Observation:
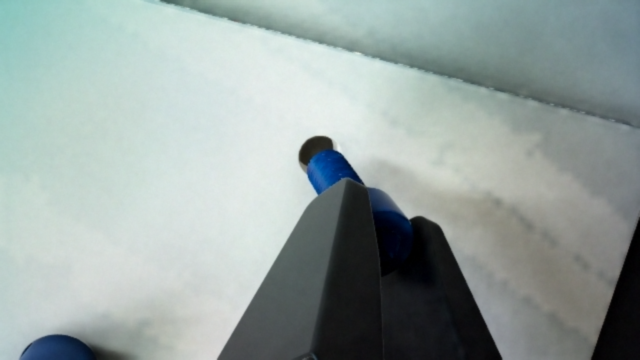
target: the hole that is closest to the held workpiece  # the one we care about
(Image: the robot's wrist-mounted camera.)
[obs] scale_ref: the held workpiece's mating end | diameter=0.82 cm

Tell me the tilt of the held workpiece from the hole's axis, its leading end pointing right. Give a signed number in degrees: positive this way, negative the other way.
-10

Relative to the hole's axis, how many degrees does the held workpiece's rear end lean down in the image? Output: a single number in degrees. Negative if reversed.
16

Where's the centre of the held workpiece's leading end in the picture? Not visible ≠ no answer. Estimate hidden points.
[325, 167]

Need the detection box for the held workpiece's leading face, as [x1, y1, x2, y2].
[305, 148, 345, 186]

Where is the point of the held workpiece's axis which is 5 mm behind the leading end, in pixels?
[333, 178]

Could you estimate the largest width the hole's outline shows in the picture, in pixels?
43 px

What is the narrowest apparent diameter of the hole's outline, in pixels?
41 px

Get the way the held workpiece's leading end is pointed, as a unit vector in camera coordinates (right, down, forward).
[-0.27, -0.44, 0.86]

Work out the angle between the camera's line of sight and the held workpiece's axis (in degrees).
30°

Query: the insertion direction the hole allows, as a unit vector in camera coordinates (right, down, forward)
[-0.10, -0.18, 0.98]

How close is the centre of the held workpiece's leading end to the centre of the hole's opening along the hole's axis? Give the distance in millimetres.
Can't tell exactly when looking along the axis: probably 0 to 13 mm. A side view would help.

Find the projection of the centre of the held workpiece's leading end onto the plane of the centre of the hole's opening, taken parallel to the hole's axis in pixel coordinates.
[320, 159]

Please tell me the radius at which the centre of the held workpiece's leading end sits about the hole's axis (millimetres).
0 mm
